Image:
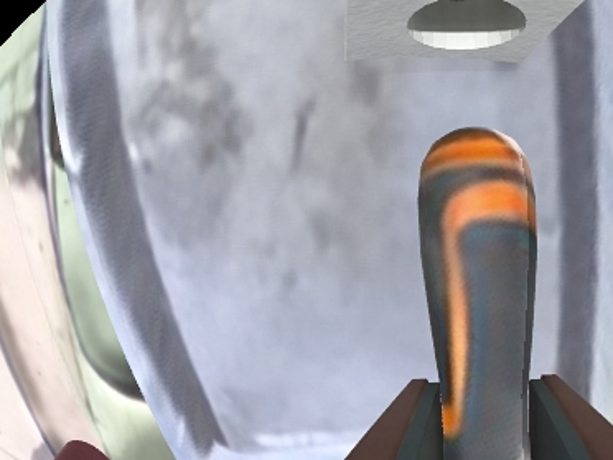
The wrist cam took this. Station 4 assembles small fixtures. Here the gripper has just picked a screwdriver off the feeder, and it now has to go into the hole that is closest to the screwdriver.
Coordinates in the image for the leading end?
(473, 134)
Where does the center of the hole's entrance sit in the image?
(466, 25)
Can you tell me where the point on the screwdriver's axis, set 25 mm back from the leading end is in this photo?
(477, 225)
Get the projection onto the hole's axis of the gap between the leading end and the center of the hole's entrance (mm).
34.1
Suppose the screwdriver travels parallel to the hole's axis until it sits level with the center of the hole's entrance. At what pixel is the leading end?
(465, 26)
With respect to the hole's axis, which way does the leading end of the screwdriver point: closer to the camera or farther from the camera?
Farther
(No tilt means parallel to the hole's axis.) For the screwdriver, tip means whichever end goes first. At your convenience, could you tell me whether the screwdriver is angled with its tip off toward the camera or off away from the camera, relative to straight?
Away
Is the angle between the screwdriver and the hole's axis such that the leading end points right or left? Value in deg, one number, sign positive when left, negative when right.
-1
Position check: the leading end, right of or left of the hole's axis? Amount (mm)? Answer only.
0.3 mm left
